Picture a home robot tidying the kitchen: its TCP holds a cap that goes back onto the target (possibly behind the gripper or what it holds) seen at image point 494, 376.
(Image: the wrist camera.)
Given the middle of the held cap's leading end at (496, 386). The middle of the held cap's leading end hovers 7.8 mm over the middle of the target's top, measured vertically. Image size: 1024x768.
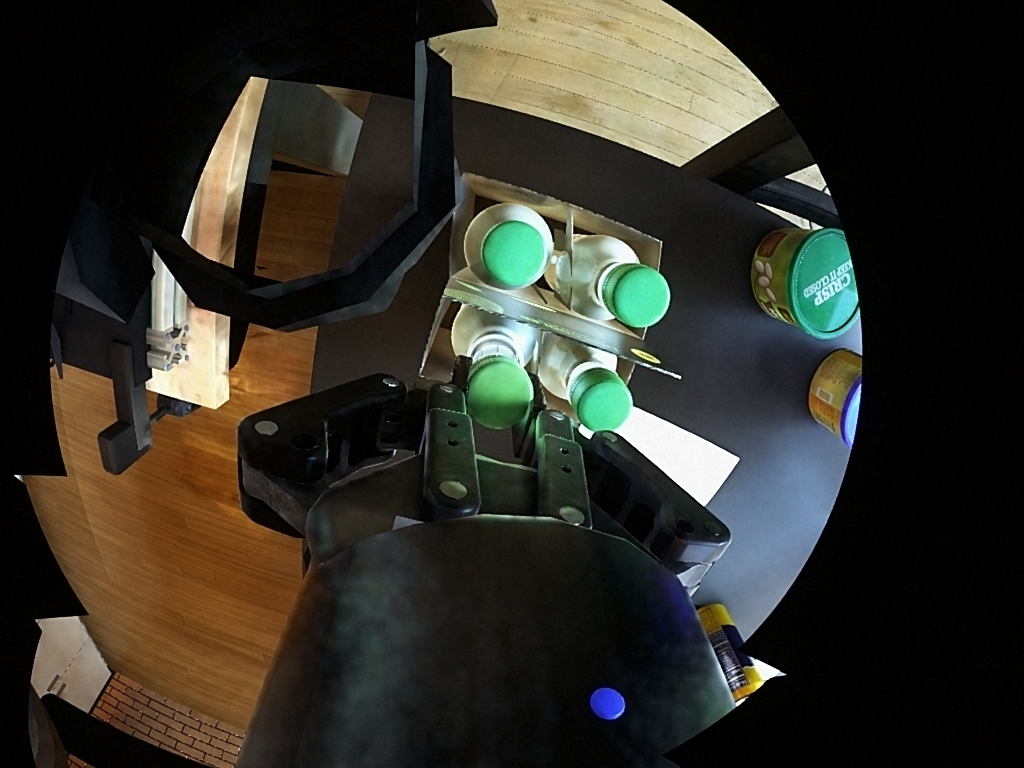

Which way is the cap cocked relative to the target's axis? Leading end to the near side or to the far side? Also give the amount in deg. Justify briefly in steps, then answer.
Leading end at (496, 386)
10 mm back along its center line: (497, 391)
If it were straight, that would be at (496, 395)
The difference has a component of 3.5 px to the near side
At about 2.49 px/mm, that's 3.5 / 2.49 = 1.4 mm
Its rear end leans asin(1.4 / 10) = 8° that way, so its leading end points to the far side
Answer: Far side, 8°
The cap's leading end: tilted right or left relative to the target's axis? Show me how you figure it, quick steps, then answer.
Leading end at (496, 386)
10 mm back along its center line: (497, 391)
If it were straight, that would be at (496, 395)
The difference has a component of 1.6 px right
At about 2.67 px/mm, that's 1.6 / 2.67 = 0.6 mm
Its rear end leans asin(0.6 / 10) = 3° that way, so its leading end points left
Answer: Left
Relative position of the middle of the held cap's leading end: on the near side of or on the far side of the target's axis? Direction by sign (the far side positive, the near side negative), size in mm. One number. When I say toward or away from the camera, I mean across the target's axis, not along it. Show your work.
Leading end at (496, 386), target at (494, 376)
Gap along the axis ≈ 7.8 mm
Pushed straight on, it lands at (495, 379)
Its miss has a component of 3.4 px to the far side
Scale that way ≈ 2.29 px/mm
Offset = 3.4 / 2.29 = 1.5 mm
Answer: 1.5
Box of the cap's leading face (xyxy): [463, 354, 528, 417]
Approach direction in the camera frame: [-0.04, -0.34, 0.94]
